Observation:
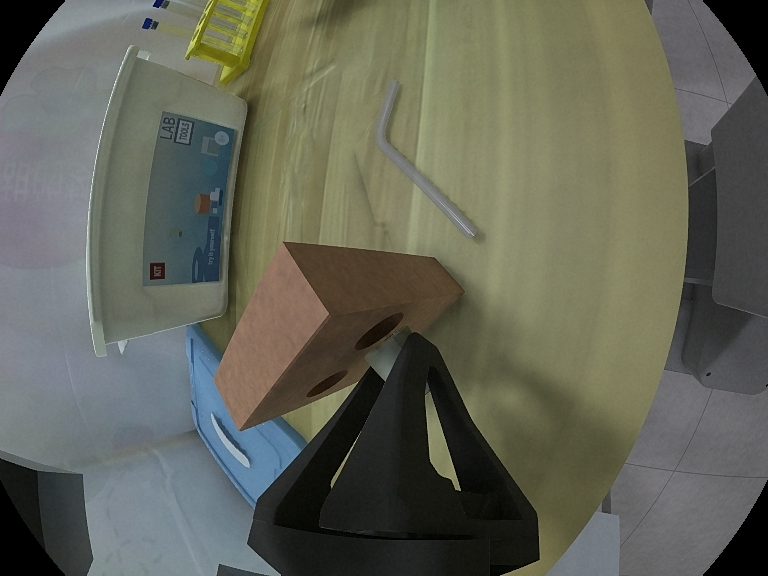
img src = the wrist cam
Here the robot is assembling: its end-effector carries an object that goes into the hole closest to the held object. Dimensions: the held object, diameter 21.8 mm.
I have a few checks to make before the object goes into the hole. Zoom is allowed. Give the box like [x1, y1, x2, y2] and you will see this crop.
[320, 280, 420, 380]
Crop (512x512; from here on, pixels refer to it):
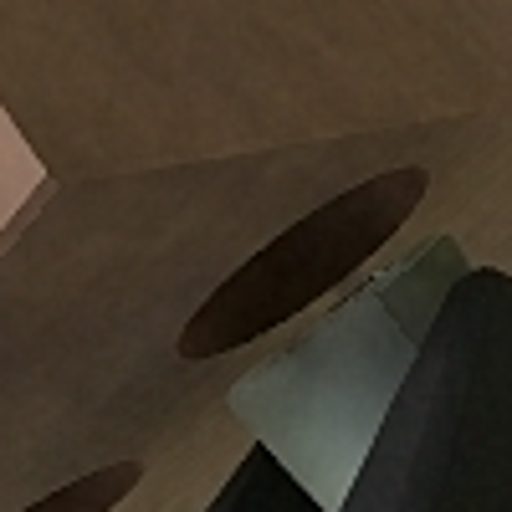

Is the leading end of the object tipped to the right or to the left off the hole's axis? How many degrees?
Left, 1 degree

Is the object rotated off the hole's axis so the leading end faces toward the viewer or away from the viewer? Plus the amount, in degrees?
Toward, 14 degrees

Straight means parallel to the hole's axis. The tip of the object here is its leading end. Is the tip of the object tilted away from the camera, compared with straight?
No

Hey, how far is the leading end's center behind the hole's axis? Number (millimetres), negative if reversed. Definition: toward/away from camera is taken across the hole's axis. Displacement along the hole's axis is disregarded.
2

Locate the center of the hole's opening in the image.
(305, 266)

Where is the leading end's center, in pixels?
(332, 310)

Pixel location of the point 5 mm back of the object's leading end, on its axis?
(371, 360)

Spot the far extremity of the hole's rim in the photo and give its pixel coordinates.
(325, 293)

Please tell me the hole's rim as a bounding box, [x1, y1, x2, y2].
[175, 166, 429, 360]

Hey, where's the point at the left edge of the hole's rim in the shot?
(180, 358)

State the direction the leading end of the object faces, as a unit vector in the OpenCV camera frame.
[-0.61, -0.78, 0.10]

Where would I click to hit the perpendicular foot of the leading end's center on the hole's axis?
(332, 302)

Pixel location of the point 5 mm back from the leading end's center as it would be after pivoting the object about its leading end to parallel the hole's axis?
(370, 360)

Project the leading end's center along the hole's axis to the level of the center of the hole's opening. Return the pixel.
(305, 274)

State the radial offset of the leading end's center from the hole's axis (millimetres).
2 mm
